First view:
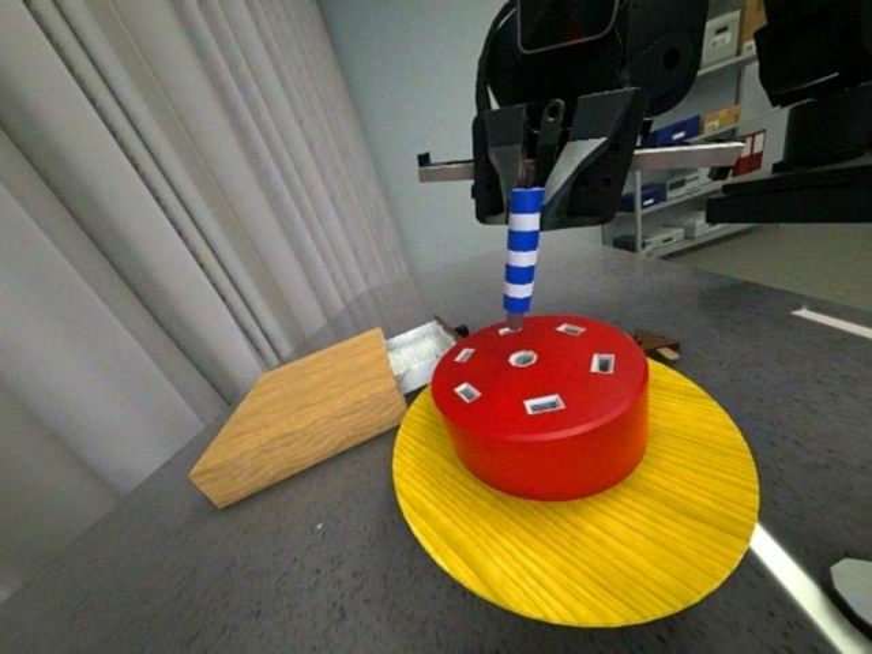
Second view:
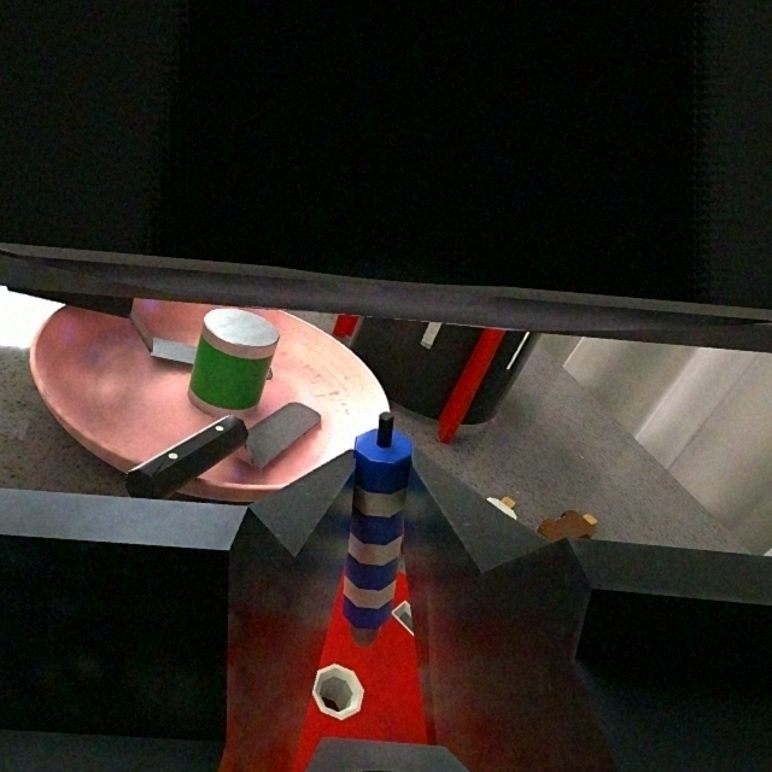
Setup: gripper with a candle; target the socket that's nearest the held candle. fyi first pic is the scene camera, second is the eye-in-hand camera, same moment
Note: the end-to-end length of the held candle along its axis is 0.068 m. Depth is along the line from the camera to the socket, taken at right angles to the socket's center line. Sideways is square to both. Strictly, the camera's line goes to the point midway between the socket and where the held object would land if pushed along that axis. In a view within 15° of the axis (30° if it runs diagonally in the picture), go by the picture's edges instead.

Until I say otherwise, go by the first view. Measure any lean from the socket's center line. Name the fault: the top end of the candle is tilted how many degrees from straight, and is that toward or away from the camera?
4.7 degrees toward the camera

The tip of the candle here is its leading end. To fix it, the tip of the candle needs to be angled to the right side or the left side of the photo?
It needs to be angled to the right side.

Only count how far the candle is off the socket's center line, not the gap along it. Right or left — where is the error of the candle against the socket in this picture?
Left

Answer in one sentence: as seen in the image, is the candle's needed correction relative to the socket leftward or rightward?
Its needed correction is rightward.

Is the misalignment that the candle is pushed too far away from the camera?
No
